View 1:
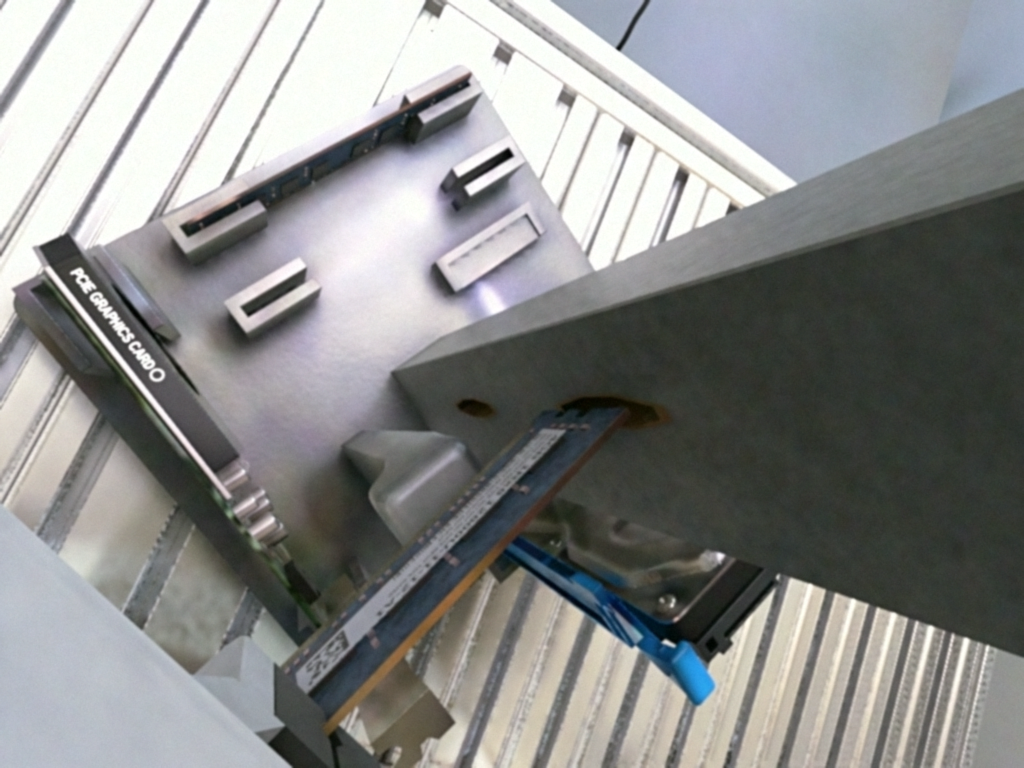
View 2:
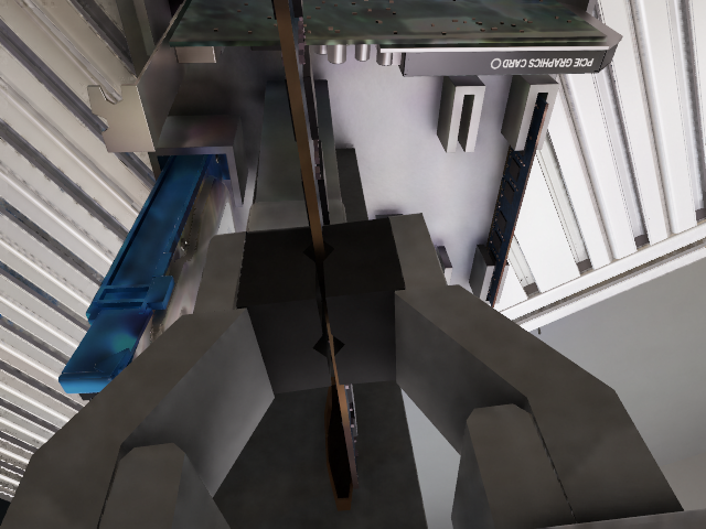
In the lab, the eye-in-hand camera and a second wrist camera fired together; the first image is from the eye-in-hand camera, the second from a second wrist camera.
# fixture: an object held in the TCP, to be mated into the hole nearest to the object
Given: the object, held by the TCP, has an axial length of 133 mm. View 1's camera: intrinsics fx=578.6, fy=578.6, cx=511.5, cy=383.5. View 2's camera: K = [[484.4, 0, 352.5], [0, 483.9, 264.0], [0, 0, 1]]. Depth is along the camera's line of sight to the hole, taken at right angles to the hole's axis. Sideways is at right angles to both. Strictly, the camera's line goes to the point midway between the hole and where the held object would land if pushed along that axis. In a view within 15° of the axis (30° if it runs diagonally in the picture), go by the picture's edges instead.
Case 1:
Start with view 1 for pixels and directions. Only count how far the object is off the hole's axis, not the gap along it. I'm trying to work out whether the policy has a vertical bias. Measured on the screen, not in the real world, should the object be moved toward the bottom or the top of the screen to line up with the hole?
Bottom

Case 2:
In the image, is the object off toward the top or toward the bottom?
Top

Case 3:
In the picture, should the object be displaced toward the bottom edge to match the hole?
Yes

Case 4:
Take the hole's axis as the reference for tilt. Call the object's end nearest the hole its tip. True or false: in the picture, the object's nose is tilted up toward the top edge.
True

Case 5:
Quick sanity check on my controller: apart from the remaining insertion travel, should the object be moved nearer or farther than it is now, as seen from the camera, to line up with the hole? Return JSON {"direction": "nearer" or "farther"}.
{"direction": "farther"}

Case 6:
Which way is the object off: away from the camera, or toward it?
toward
